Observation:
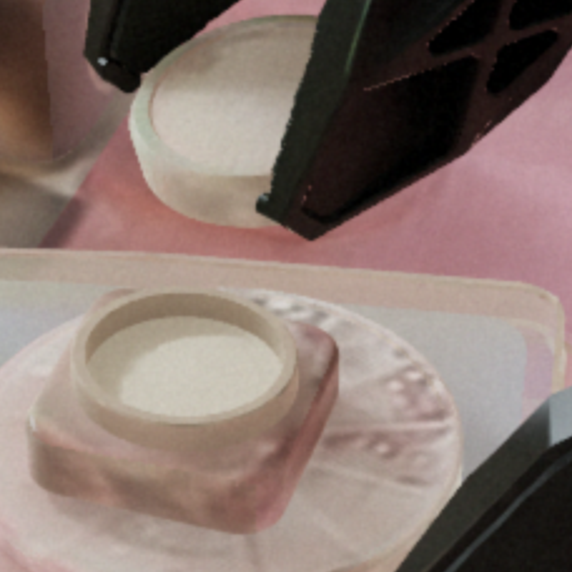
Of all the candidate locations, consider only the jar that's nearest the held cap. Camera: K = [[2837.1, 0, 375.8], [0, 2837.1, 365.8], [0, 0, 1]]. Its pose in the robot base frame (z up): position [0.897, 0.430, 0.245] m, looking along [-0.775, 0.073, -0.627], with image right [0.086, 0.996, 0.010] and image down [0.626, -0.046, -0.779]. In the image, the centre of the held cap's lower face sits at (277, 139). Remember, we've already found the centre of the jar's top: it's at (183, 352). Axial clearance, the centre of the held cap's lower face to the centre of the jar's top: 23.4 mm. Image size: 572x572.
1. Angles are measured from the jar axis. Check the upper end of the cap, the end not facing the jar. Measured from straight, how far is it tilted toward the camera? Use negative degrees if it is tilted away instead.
2.9°

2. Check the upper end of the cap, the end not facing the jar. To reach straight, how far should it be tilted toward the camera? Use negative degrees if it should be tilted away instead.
-2.9°

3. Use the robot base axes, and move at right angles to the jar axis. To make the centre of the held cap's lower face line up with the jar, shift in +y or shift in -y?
-y

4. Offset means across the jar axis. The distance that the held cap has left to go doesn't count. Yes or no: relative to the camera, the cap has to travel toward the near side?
Yes

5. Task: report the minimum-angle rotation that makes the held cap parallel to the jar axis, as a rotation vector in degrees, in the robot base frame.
[-11, -3, 0]

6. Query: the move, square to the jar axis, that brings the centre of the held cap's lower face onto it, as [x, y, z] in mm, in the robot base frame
[7.5, -11.4, 0.0]

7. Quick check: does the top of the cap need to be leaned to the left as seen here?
No.

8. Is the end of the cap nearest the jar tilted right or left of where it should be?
right

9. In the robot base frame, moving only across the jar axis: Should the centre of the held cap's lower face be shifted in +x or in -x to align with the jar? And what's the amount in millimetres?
+x, 7 mm

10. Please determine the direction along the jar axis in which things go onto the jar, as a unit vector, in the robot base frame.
[0.00, 0.00, -1.00]

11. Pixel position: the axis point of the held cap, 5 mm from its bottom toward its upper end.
(268, 103)

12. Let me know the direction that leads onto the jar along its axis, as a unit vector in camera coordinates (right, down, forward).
[-0.01, 0.78, 0.63]

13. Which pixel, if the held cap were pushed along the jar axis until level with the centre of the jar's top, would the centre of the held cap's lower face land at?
(279, 307)
